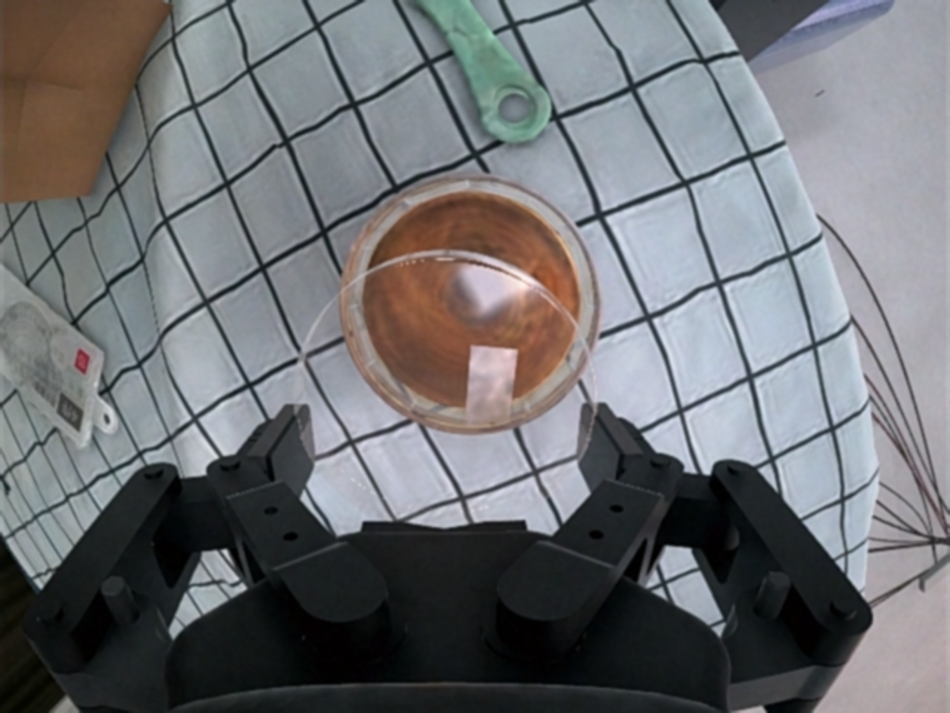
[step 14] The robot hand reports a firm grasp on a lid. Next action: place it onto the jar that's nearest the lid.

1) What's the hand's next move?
Swing the lid's tail end 8 deg left and 7 deg toward the top of the picture, pivoting on its leading end. Move the lid 5.2 mm right and 24.6 mm toward the top of the picture. Then slide it straight on.
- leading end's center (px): [445, 396]
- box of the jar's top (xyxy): [339, 172, 603, 435]
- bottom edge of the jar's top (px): [467, 436]
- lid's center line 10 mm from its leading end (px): [445, 411]
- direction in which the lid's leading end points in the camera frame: [-0.05, -0.33, 0.94]
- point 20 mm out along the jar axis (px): [458, 317]
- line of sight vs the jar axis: 10 deg
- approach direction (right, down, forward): [0.09, -0.22, 0.97]
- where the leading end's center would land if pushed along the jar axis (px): [451, 385]
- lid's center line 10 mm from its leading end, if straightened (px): [440, 407]
